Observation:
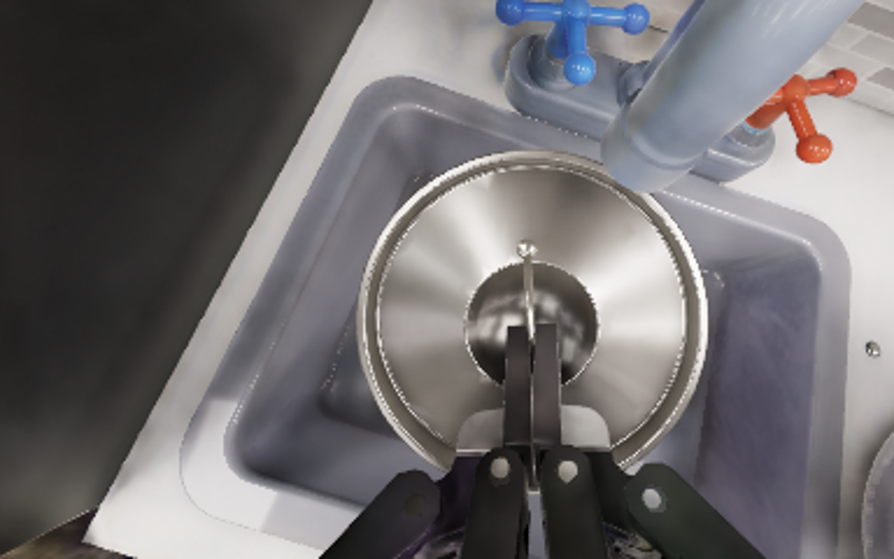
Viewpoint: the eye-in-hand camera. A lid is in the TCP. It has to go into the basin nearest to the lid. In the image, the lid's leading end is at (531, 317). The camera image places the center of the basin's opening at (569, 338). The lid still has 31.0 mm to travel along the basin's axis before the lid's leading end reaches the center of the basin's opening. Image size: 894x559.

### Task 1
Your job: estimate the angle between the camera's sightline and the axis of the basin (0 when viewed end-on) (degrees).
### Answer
13.7
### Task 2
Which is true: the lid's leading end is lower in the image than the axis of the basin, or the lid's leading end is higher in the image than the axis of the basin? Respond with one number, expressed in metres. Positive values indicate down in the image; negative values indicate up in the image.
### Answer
-0.009
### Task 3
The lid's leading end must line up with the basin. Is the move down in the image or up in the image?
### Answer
down
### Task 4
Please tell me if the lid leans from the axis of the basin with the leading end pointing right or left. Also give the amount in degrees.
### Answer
8.1° right
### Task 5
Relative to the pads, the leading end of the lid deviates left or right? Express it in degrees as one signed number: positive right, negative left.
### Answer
-0.5
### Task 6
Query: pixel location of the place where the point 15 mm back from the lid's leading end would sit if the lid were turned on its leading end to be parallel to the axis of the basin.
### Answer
(538, 317)
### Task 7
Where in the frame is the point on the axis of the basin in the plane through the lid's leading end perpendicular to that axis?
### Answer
(590, 342)
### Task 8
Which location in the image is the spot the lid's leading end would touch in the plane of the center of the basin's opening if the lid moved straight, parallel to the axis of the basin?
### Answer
(520, 317)
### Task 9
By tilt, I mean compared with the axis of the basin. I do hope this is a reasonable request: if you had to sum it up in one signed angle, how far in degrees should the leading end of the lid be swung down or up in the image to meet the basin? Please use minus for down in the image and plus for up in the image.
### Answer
-19.9°
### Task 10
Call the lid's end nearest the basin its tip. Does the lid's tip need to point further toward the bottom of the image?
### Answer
Yes
